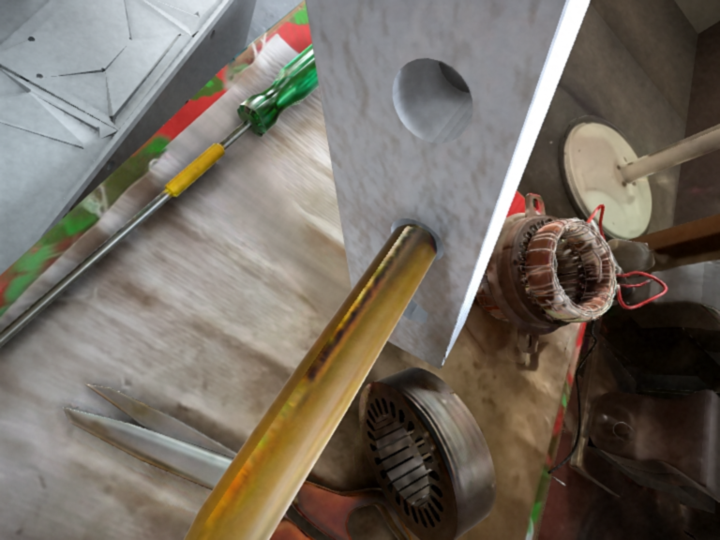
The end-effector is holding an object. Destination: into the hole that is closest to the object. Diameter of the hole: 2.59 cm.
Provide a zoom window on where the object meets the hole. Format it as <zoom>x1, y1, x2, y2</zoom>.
<zoom>280, 170, 540, 430</zoom>
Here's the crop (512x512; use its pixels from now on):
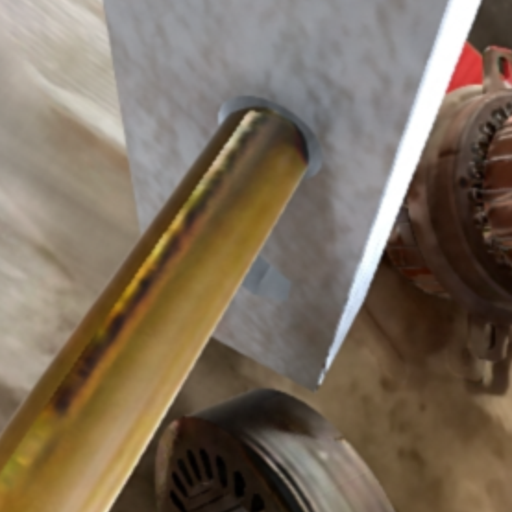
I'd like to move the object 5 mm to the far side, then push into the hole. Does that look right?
Yes. It's already straight, so go ahead.
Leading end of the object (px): [271, 135]
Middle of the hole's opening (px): [268, 139]
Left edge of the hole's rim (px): [220, 108]
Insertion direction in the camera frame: [0.53, -0.72, 0.44]
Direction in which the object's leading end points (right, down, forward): [0.53, -0.72, 0.44]
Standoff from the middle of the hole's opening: 2 mm
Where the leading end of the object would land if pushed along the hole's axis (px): [276, 128]
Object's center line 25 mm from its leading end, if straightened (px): [214, 219]
